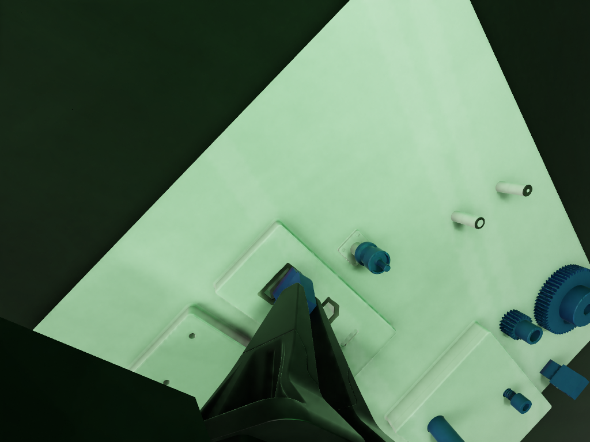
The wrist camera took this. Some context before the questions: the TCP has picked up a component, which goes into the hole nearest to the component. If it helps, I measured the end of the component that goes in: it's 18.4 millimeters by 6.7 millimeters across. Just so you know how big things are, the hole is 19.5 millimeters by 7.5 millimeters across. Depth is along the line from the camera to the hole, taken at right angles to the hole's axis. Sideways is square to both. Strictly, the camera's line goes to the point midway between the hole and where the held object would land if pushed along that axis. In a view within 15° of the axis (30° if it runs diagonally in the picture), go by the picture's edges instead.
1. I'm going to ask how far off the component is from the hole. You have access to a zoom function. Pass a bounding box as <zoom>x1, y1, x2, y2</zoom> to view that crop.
<zoom>240, 220, 340, 320</zoom>
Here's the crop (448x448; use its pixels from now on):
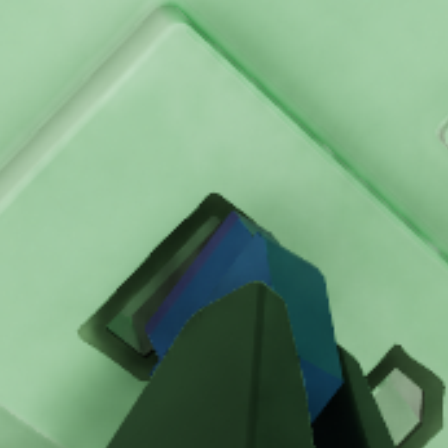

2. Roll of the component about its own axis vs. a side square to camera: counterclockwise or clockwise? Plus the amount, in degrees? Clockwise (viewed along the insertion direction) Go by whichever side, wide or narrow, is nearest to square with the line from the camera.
counterclockwise, 25°

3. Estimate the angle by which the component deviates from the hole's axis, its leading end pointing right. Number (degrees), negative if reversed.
-1

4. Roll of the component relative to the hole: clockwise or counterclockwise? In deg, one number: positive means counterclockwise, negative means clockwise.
8
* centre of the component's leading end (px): (208, 279)
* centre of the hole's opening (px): (179, 287)
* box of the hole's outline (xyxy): [103, 213, 253, 360]
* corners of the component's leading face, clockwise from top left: (232, 208), (272, 232), (184, 349), (143, 328)
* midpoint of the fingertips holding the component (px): (259, 329)
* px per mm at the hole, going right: 8.2
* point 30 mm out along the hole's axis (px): (248, 424)
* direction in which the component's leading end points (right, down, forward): [-0.33, -0.30, 0.90]
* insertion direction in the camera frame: [-0.28, -0.26, 0.92]
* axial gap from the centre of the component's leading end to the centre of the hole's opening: 1.8 mm
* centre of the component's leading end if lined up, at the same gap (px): (182, 294)
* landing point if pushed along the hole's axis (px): (204, 273)
